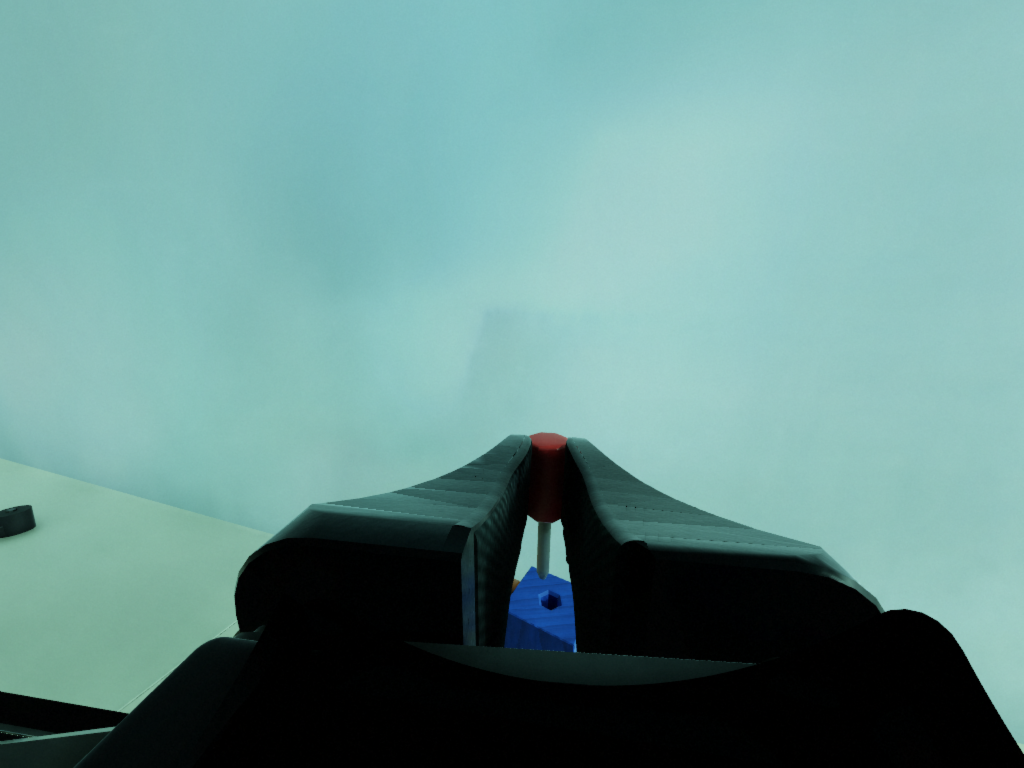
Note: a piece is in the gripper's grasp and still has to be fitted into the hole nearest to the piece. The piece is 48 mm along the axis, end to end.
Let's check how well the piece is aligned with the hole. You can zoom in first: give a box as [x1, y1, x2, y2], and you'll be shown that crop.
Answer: [480, 480, 620, 620]
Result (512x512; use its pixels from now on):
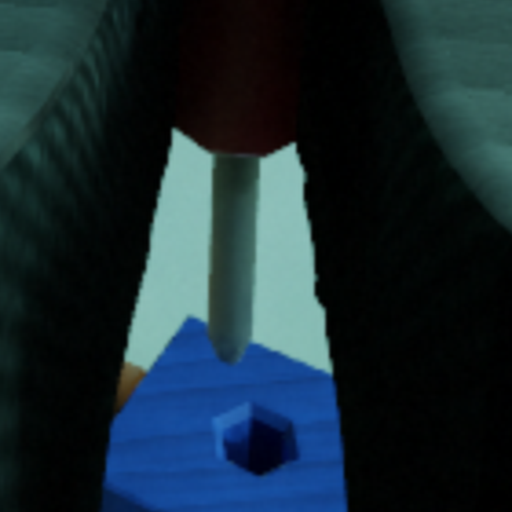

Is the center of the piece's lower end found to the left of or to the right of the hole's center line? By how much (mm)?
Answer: 3 mm left

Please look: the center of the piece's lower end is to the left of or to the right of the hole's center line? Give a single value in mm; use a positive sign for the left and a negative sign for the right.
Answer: +3

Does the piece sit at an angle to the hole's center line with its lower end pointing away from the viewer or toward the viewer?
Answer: Away

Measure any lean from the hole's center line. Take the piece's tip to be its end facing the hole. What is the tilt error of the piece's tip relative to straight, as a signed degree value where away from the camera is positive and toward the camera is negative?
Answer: +2°

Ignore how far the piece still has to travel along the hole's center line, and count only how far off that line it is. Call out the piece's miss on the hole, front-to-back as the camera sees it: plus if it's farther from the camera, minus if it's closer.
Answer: +2 mm

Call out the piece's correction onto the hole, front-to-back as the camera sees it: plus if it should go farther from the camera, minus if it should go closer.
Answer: -2 mm

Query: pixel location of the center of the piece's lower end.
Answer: (228, 357)

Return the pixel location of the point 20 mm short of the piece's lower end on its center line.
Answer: (236, 157)

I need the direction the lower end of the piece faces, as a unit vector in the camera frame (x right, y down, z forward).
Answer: [-0.01, 0.98, 0.20]

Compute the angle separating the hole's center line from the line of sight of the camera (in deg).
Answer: 48

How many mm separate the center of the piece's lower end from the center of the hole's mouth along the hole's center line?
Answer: 6 mm

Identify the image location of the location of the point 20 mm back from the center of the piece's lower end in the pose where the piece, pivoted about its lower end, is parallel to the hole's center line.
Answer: (238, 151)

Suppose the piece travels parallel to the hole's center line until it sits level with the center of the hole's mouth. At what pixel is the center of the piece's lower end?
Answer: (225, 419)
